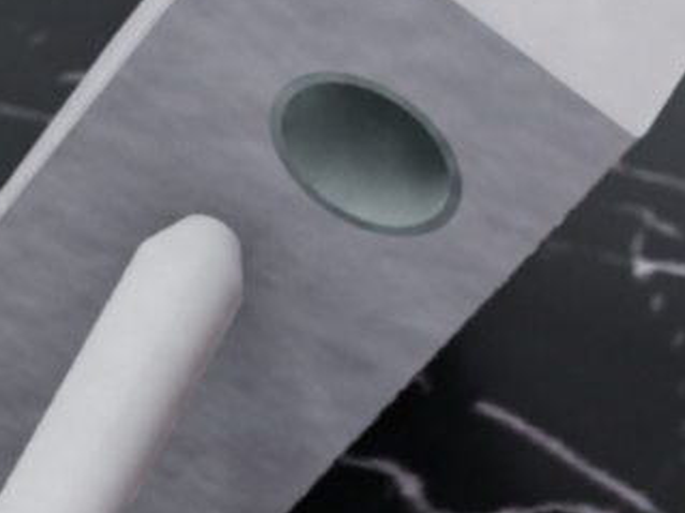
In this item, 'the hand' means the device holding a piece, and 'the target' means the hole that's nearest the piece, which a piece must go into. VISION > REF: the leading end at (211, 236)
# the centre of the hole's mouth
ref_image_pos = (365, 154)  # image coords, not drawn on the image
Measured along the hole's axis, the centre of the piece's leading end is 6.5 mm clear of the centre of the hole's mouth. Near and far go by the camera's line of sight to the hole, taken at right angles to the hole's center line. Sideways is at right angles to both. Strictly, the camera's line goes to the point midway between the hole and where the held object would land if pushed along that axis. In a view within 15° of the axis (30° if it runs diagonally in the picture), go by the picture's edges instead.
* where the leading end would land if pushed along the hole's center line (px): (252, 177)
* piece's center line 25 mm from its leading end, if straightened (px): (43, 478)
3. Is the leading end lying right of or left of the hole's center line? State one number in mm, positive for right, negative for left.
-5.6
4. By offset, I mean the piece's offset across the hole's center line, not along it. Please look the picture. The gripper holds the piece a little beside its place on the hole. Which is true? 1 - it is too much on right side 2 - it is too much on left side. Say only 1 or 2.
2
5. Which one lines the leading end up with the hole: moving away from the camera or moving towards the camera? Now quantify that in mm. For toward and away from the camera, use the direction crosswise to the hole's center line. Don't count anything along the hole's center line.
towards, 9.0 mm
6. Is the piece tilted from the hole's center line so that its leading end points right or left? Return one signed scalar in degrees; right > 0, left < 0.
-5
